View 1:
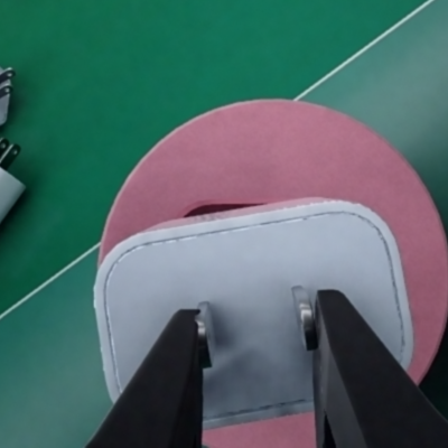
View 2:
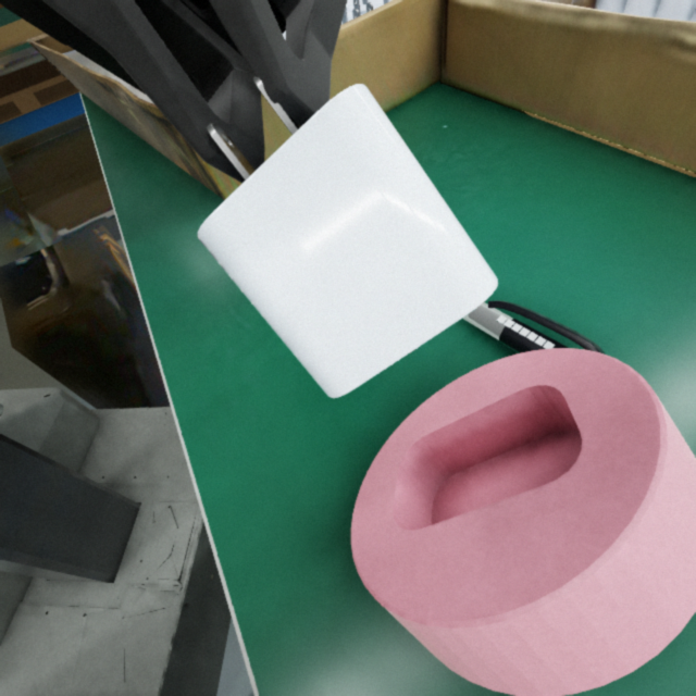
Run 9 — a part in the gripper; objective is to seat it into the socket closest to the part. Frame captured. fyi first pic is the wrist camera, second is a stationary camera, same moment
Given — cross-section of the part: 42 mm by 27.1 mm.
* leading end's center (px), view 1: (250,283)
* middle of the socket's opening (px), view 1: (274,273)
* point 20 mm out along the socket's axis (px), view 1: (277,274)
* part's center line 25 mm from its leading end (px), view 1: (252,300)
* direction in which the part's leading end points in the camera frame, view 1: [-0.01, 0.11, 0.99]
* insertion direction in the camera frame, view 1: [0.00, 0.19, 0.98]
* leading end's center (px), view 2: (409,335)
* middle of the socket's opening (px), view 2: (474,454)
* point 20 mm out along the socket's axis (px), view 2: (426,395)
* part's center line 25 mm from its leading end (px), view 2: (338,241)
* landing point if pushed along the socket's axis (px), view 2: (493,442)
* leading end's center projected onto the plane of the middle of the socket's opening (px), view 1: (249,279)
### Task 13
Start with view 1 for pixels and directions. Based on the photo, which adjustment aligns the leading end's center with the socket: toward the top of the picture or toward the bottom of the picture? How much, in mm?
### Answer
up, 1.3 mm
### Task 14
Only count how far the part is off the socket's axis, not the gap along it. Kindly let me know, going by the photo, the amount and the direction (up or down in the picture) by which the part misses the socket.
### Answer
Down, 1.3 mm
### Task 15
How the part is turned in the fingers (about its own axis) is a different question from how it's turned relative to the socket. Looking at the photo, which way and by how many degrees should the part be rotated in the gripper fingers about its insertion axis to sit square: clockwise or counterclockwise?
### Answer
clockwise, 9°
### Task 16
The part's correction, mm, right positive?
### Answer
5.4 mm
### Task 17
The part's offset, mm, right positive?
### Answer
-5.4 mm
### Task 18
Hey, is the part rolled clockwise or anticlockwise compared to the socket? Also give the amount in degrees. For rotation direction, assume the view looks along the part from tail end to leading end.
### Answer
anticlockwise, 9 deg
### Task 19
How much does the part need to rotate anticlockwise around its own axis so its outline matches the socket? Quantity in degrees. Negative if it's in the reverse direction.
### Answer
-9
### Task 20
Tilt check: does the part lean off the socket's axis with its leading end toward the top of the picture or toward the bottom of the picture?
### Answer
up
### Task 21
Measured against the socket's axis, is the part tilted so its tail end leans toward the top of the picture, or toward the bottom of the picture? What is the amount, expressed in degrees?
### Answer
down, 5 deg
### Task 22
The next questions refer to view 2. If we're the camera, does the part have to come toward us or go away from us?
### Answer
away from us
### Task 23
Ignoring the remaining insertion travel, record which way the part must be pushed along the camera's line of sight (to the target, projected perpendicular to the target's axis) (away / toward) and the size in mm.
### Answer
Away, 0.7 mm
